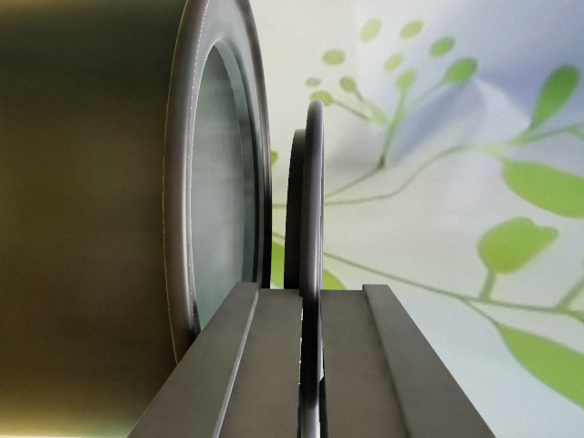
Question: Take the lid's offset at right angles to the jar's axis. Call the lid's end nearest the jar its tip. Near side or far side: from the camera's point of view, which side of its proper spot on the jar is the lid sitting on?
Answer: Far side
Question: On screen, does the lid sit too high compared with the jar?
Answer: No
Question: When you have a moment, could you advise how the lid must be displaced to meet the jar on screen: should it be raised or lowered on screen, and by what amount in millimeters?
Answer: Raised, 15.9 mm
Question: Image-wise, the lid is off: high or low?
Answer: Low
